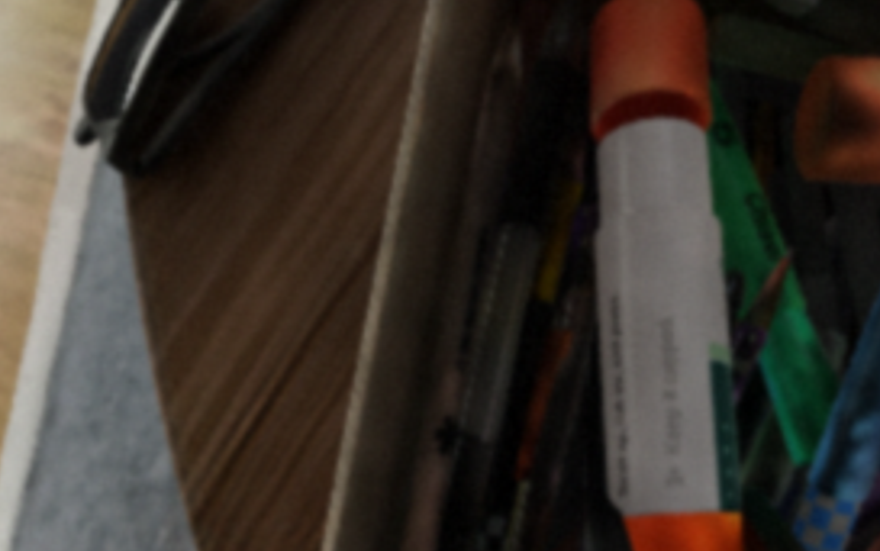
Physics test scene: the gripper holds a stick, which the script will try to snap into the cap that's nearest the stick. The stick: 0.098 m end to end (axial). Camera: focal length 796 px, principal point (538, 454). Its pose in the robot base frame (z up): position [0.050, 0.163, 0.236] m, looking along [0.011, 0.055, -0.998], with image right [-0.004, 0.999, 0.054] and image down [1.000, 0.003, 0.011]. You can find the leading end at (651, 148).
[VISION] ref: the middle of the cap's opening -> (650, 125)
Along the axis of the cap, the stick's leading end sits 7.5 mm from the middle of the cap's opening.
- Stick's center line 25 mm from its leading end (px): (658, 258)
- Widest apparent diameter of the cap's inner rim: 111 px
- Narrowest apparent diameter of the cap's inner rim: 66 px
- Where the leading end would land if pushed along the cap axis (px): (650, 117)
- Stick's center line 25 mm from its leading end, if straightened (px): (656, 255)
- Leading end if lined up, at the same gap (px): (652, 156)
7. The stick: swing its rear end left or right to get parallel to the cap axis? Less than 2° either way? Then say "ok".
ok
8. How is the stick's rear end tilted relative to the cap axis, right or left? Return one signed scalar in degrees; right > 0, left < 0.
1
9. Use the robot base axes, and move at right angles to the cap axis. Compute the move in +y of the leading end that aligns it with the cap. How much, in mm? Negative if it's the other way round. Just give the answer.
1
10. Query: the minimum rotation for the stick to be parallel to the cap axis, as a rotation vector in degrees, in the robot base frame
[0, -4, -2]
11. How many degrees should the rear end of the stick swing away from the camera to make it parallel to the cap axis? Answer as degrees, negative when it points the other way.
-4
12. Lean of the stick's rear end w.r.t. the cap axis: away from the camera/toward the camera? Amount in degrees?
4° away
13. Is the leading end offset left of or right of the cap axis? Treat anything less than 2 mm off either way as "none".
none
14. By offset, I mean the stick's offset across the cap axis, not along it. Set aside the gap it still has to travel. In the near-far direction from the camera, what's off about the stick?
It's too near the camera.
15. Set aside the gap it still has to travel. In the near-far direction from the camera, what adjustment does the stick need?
Move it farther from the camera.
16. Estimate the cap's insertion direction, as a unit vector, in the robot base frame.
[-0.97, 0.00, -0.22]
